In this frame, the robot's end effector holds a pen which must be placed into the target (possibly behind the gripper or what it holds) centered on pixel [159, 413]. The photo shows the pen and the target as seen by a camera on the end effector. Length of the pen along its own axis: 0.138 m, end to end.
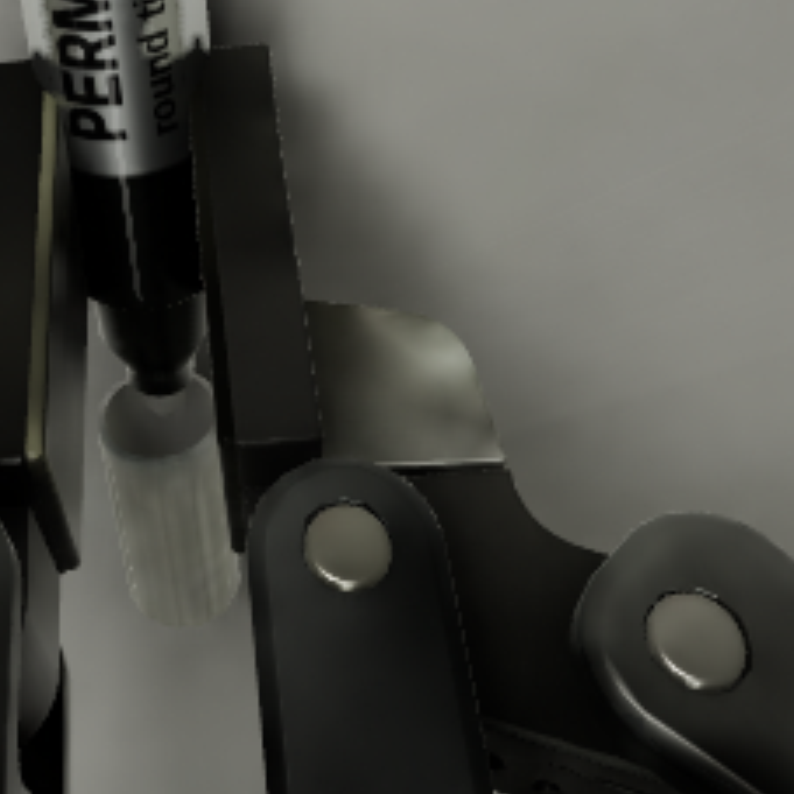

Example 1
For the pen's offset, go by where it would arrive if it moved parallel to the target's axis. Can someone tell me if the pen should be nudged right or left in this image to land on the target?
It should be nudged left.
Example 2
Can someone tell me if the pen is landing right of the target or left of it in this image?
It's landing right of it.
